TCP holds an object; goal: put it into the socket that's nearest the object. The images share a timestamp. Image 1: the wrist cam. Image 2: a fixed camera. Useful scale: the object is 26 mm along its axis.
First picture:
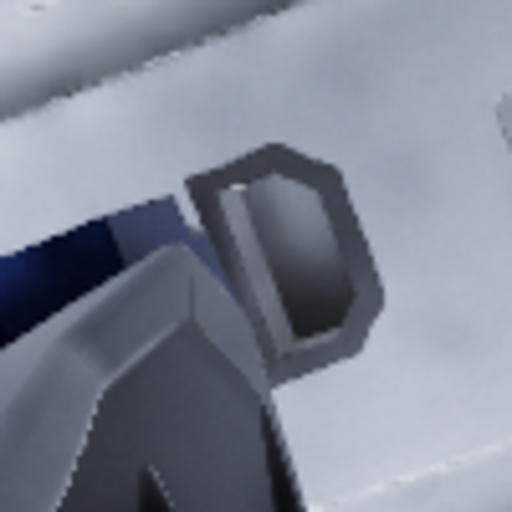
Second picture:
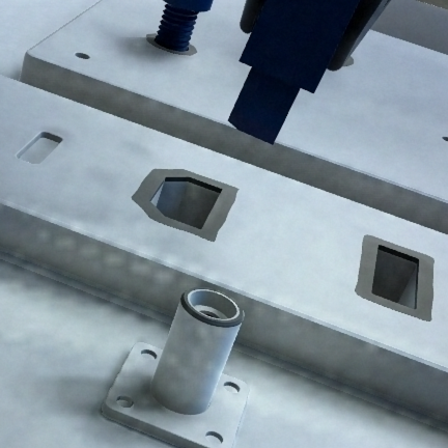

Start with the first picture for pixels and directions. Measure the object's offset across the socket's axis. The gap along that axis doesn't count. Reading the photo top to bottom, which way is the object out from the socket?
Toward the bottom
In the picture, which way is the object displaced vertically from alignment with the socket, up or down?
Down
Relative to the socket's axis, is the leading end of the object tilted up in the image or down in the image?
up
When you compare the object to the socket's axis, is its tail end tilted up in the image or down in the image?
down
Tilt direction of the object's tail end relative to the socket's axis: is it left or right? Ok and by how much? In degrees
left, 4°
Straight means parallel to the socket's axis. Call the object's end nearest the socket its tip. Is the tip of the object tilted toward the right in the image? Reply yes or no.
yes
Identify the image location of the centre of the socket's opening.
[289, 259]
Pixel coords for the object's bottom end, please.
[195, 309]
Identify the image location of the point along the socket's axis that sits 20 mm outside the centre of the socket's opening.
[251, 281]
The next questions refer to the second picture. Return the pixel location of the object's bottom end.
[255, 119]
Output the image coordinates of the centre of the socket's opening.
[186, 199]
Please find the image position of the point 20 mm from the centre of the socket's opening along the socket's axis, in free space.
[222, 90]
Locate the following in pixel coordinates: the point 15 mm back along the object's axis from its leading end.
[295, 32]
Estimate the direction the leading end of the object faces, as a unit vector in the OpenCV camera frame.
[-0.32, 0.79, 0.52]
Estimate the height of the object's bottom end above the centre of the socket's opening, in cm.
1.71 cm
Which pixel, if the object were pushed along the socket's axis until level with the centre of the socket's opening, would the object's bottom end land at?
[222, 210]
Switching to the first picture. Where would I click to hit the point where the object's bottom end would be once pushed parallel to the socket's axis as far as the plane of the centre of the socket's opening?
[233, 288]
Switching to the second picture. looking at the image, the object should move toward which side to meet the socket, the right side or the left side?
the left side
